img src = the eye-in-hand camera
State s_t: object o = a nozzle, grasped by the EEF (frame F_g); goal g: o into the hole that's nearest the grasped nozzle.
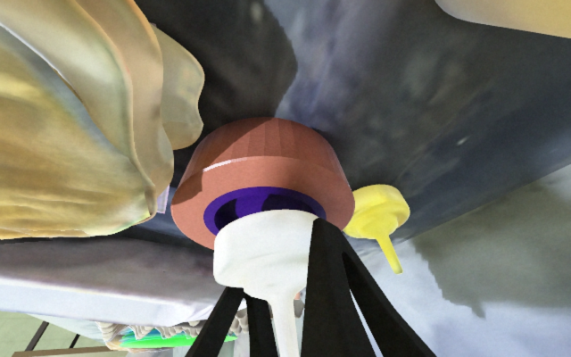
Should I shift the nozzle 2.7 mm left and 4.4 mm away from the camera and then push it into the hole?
Not yet. Tilt the nozzle's rear end 6.7° left and 3.4° towards the camera, pivoting on its leading end. Then make that move, and push it straight in.

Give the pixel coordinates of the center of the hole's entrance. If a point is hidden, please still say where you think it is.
[267, 224]

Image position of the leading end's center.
[272, 236]

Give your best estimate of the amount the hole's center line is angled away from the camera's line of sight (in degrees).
60.3

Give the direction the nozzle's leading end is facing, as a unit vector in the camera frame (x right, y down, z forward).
[-0.18, -0.75, 0.63]

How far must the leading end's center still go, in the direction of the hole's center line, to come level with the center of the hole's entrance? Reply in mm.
9.5 mm

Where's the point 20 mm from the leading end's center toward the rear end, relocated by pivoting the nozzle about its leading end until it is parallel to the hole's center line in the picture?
[273, 279]
